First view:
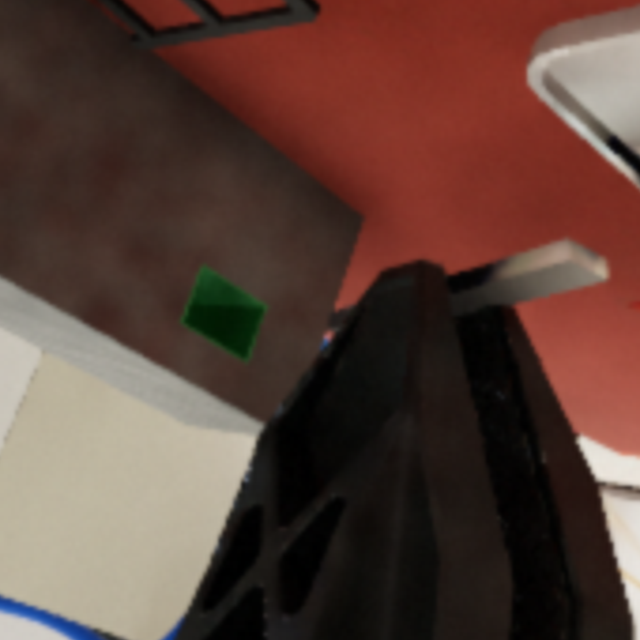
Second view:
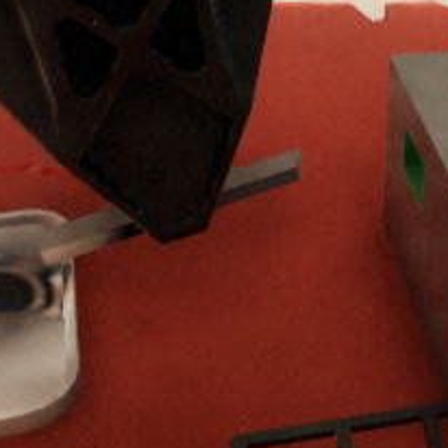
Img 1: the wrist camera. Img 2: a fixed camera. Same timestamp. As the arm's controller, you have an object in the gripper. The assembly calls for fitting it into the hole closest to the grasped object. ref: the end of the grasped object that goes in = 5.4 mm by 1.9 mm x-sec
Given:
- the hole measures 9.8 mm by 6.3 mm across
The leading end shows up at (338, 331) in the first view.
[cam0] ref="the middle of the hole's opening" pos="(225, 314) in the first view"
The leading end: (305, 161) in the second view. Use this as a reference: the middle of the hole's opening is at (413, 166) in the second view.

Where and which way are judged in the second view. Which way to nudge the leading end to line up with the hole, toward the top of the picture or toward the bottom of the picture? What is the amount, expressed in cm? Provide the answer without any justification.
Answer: 0.2 cm down

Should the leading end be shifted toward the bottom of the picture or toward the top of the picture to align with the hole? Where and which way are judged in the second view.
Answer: Down
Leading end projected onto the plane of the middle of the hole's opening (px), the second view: (405, 152)

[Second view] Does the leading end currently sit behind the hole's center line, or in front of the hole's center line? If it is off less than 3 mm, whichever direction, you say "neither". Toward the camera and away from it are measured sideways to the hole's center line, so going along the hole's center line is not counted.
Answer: Behind

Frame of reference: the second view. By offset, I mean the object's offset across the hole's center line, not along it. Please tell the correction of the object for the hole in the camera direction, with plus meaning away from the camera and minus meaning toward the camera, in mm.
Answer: -4 mm
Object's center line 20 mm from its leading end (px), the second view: (143, 213)

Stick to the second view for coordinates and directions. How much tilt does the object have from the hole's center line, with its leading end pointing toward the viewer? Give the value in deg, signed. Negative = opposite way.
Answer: -0.8

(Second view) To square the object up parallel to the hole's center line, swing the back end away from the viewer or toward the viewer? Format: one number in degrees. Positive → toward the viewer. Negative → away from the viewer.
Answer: -0.8

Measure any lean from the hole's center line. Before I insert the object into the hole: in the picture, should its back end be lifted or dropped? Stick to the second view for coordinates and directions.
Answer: Lifted
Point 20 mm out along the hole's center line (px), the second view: (251, 180)
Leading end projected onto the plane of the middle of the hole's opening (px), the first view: (251, 326)

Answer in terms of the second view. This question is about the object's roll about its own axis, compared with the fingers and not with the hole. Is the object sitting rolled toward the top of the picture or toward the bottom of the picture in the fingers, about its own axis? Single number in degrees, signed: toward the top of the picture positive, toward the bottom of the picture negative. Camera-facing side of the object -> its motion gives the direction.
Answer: 5.8
